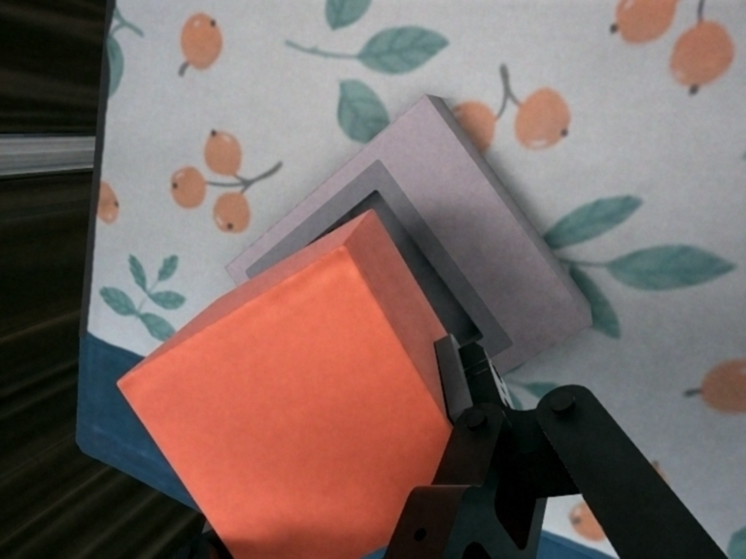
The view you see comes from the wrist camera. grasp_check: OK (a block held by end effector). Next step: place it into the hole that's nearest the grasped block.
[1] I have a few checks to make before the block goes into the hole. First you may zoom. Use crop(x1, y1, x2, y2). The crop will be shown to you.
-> crop(130, 99, 590, 559)
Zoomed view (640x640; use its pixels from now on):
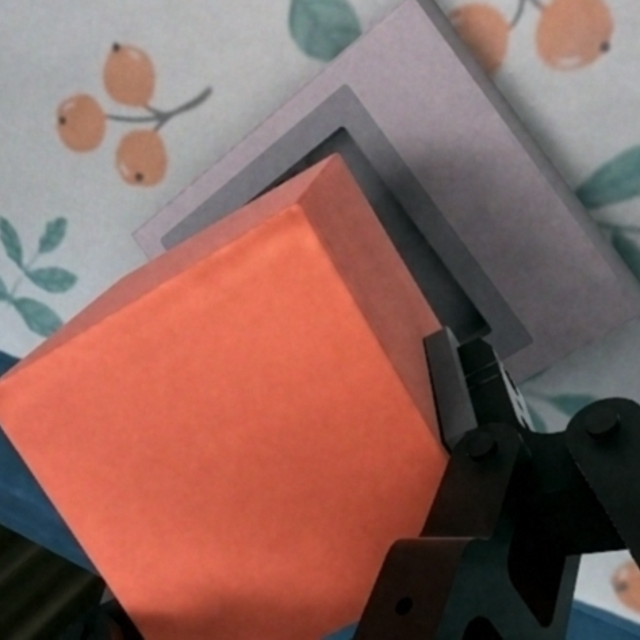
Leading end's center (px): [296, 339]
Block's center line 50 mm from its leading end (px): [260, 435]
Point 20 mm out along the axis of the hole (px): [306, 311]
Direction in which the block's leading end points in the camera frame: [0.09, -0.26, 0.96]
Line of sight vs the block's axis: 23°
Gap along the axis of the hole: 44 mm
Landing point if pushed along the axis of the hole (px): [351, 287]
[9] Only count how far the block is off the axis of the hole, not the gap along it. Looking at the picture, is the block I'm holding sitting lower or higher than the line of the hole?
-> higher
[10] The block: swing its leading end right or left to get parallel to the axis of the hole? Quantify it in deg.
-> Right, 14°
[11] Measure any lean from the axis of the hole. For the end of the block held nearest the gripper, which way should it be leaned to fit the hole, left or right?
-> left
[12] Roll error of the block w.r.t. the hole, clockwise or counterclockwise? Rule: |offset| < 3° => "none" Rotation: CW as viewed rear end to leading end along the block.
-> Clockwise
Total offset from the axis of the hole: 7 mm
